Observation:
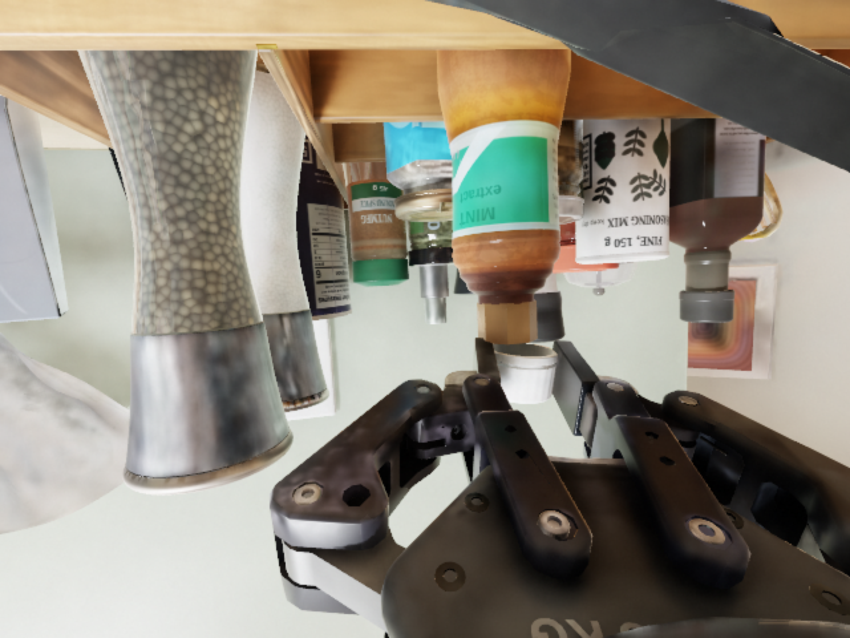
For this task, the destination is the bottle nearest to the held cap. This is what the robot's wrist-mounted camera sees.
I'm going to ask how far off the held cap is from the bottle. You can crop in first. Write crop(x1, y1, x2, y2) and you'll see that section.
crop(440, 310, 590, 460)
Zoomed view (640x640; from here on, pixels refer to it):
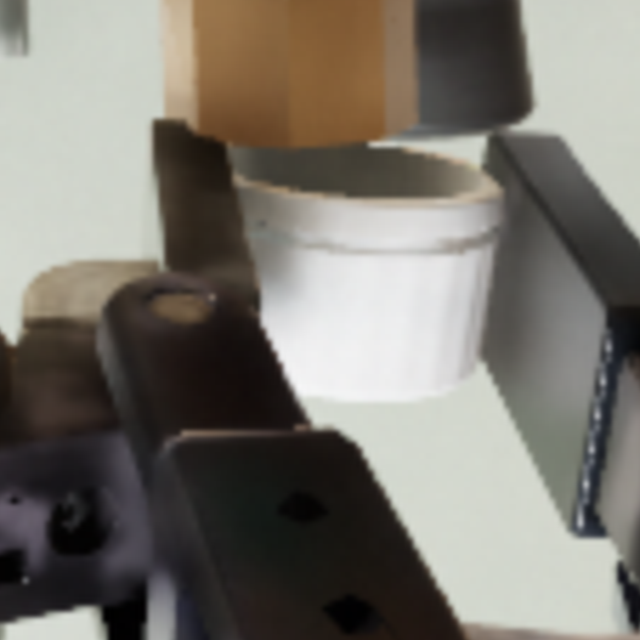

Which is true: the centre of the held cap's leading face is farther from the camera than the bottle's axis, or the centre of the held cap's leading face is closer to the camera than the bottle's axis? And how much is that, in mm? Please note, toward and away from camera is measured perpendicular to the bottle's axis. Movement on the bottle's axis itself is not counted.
Can't tell exactly from this view: probably between 6.0 mm closer and 9.0 mm farther. A closer look or another angle would help.

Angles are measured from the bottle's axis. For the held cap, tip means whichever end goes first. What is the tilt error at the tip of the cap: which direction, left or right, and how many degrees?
Right, 6°

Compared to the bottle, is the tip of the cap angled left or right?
Right.

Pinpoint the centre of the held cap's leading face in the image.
(347, 167)

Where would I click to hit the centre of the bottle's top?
(289, 126)

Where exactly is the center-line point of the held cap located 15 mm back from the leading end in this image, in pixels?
(336, 313)

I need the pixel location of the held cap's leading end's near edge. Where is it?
(350, 203)

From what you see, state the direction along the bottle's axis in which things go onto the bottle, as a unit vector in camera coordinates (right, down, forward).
[-0.05, -0.99, -0.10]

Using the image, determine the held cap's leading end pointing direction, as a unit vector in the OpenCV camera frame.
[0.04, -0.99, -0.15]

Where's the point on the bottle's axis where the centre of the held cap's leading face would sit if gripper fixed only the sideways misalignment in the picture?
(290, 164)

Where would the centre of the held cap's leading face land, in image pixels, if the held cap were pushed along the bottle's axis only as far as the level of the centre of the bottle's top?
(346, 129)

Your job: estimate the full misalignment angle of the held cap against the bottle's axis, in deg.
6 degrees
